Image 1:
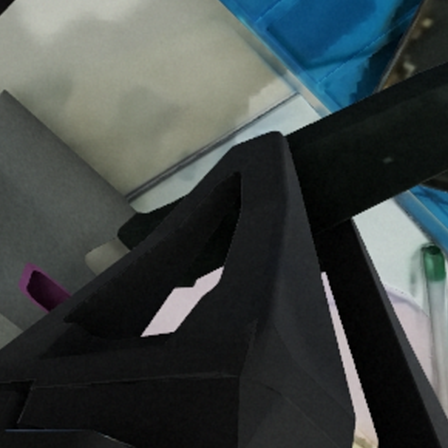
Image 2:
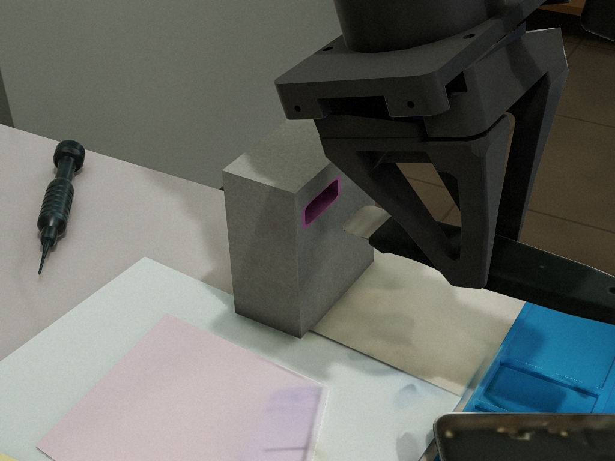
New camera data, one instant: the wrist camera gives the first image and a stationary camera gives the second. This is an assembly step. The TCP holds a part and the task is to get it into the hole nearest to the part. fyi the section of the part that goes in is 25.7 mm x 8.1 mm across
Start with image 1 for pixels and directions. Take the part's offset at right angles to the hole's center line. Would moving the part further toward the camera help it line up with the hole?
Yes

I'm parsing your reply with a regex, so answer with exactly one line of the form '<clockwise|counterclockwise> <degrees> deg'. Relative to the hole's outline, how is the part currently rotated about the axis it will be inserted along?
counterclockwise 2 deg

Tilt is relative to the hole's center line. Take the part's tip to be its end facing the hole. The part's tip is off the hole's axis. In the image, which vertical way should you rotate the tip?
Down

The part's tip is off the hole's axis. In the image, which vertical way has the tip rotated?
Up
